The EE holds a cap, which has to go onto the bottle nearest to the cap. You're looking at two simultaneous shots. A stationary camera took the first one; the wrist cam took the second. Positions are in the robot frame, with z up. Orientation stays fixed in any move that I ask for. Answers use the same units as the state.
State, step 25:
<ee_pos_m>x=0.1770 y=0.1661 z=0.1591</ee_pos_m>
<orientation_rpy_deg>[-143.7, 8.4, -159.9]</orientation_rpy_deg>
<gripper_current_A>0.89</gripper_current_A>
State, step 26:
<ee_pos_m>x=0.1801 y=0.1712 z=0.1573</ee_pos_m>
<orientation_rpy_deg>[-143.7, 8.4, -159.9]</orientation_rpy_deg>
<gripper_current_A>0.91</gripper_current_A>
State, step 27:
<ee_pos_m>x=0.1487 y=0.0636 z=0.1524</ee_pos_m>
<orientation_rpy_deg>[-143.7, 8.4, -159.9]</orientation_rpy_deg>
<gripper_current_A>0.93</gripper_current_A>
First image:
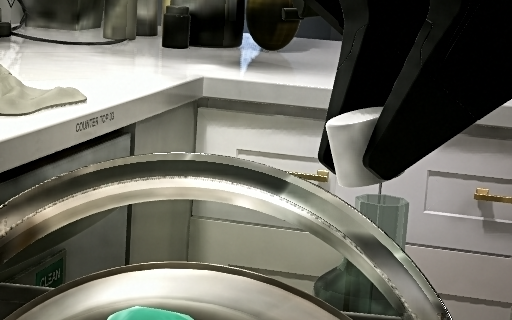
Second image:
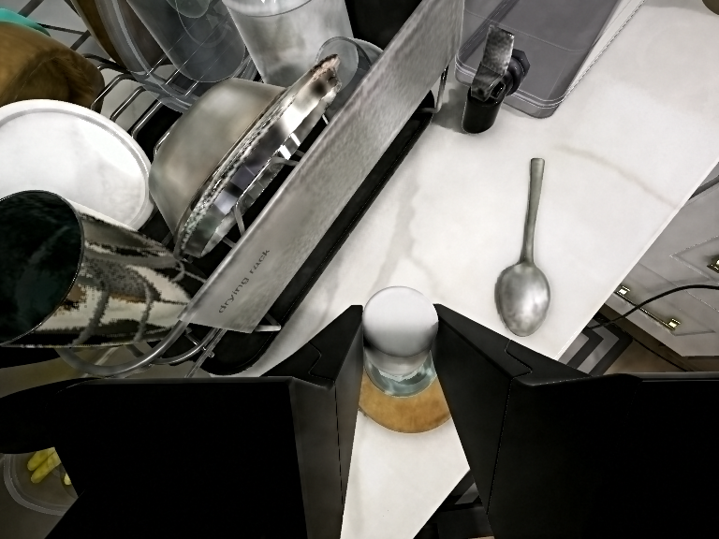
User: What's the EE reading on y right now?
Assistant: 0.0636

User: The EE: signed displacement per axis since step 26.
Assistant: x=-0.0314 y=-0.1076 z=-0.0049
